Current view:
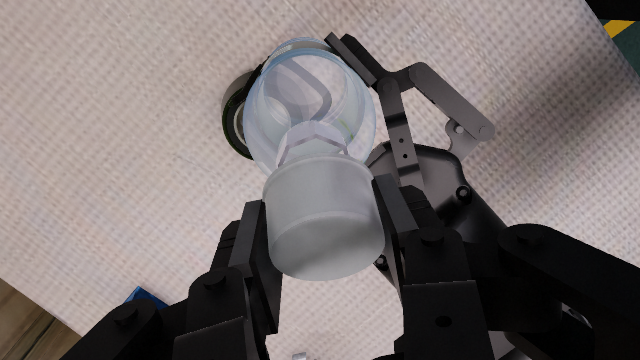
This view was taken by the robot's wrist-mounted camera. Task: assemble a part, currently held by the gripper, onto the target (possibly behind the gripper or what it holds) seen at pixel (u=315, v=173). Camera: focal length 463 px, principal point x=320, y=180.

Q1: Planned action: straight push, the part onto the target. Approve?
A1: No. Tilt the part's rear end 27 deg toward the camera, pivoting on its leading end. Then push it straight on.
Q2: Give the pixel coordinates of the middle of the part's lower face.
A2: x=318, y=192
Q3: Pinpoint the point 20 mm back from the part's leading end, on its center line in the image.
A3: x=327, y=247
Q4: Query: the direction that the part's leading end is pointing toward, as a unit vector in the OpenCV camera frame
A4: [-0.12, -0.73, 0.67]
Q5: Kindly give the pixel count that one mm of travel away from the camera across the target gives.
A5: 2.8
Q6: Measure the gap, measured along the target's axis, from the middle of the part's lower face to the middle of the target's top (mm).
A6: 15.2 mm
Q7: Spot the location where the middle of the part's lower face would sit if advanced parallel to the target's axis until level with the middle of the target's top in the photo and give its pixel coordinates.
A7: x=316, y=174
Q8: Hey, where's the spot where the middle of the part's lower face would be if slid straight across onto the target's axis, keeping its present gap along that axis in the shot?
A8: x=317, y=191
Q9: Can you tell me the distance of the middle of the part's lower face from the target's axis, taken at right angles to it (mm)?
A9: 0.6 mm
